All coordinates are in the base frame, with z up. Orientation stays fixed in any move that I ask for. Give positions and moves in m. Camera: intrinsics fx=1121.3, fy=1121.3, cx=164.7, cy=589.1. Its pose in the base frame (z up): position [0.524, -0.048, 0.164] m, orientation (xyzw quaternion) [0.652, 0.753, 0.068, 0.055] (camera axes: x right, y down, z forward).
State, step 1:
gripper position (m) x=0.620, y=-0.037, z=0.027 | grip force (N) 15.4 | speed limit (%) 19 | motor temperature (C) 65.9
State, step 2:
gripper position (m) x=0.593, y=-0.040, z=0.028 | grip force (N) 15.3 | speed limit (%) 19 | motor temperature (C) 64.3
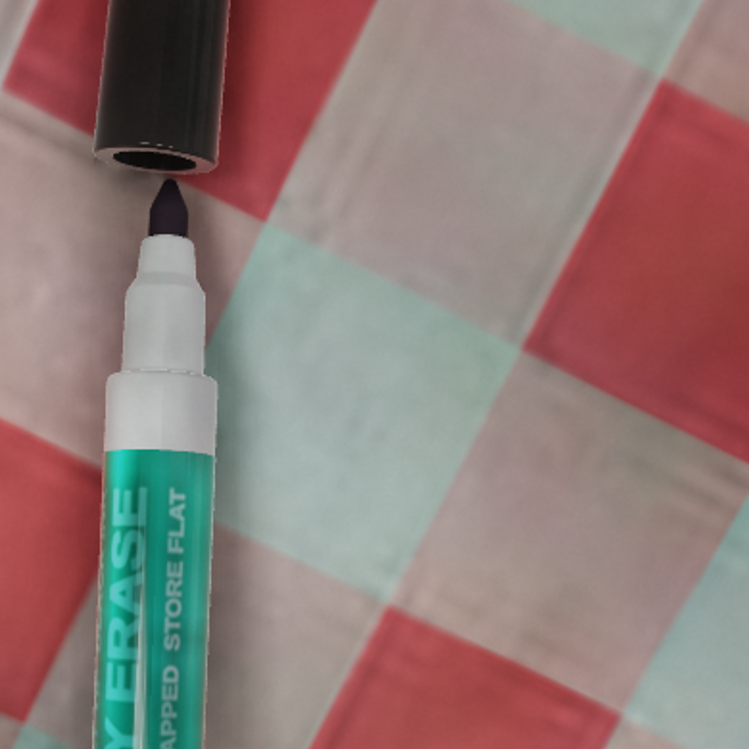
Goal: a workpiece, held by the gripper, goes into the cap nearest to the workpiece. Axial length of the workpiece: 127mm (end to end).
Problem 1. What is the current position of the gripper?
x=0.593, y=-0.040, z=0.028
